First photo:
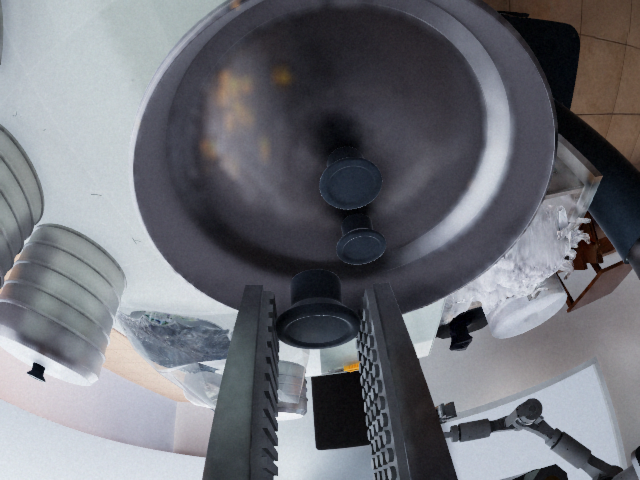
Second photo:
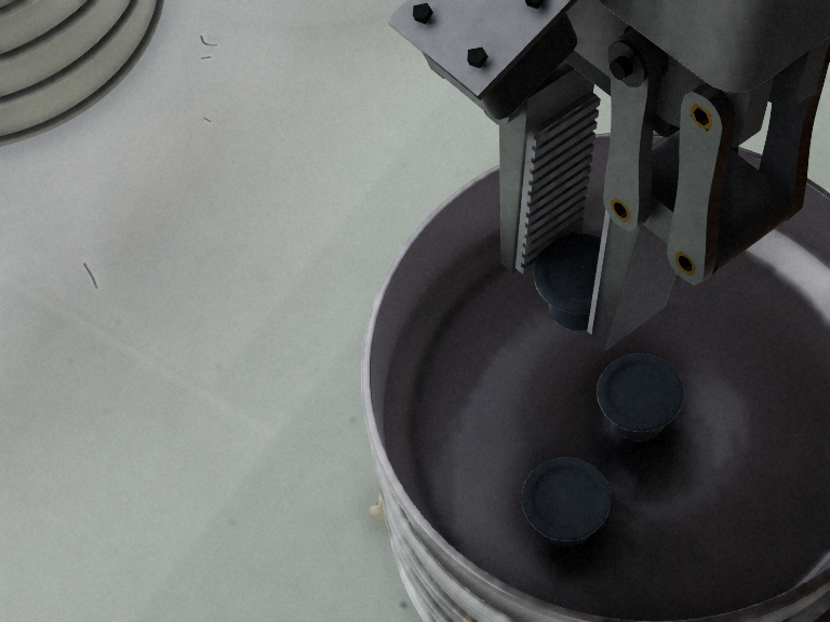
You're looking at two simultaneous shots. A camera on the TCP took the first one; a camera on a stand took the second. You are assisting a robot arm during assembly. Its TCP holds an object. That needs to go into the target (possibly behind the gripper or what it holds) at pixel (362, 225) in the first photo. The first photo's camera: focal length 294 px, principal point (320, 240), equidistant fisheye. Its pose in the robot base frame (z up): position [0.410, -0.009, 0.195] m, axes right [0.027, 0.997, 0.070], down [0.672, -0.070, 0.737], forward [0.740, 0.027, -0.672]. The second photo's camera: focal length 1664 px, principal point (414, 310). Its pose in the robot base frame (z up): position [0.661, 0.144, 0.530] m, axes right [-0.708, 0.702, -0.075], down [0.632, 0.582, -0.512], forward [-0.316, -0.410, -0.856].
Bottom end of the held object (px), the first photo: (315, 284)
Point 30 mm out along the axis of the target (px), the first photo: (379, 301)
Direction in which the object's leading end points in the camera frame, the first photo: [-0.05, -0.71, 0.71]
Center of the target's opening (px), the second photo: (642, 359)
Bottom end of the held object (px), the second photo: (579, 306)
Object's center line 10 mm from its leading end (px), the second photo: (580, 285)
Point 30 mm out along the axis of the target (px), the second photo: (647, 303)
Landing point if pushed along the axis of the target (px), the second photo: (578, 339)
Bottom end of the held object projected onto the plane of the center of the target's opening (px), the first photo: (312, 242)
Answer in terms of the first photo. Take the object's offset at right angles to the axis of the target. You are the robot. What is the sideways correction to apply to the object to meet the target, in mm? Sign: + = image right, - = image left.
+18.0 mm
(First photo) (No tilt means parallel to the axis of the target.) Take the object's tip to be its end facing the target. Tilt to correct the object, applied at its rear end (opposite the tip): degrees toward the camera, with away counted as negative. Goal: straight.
-2.8°
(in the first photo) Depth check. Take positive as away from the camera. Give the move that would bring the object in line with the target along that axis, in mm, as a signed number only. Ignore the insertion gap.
-5.0
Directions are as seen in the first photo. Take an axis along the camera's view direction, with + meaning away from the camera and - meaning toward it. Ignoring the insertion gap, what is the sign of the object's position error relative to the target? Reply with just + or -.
+
